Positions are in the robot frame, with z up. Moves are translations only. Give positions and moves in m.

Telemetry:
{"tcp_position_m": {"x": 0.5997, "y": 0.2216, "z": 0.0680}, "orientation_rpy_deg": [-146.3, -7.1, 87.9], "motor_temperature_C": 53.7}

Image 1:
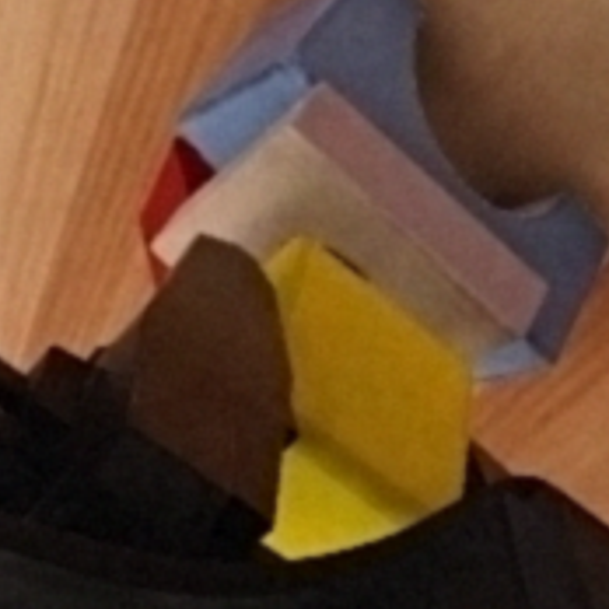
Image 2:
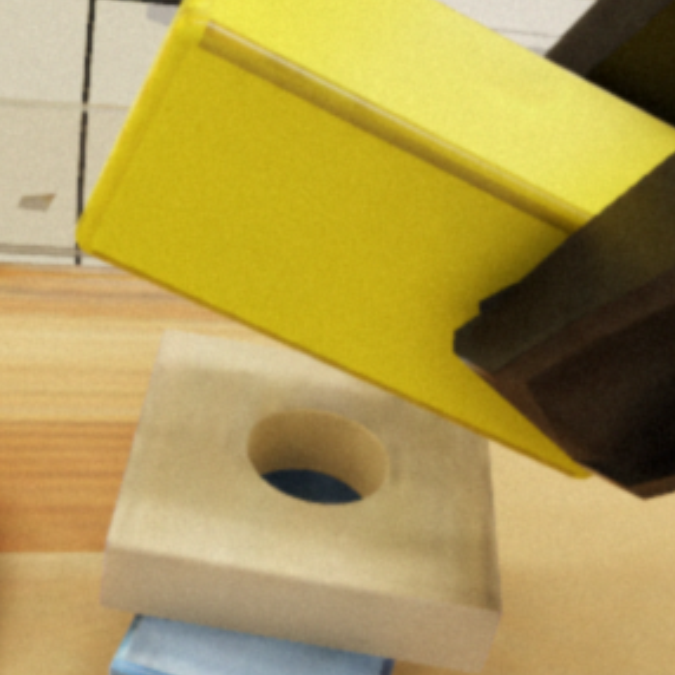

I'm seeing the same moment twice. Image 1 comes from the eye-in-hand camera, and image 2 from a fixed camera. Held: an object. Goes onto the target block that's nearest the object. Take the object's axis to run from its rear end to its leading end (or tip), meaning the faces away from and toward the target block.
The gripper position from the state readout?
{"x": 0.5997, "y": 0.2216, "z": 0.0680}
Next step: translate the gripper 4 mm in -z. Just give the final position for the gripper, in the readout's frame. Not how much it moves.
{"x": 0.5997, "y": 0.2216, "z": 0.0640}
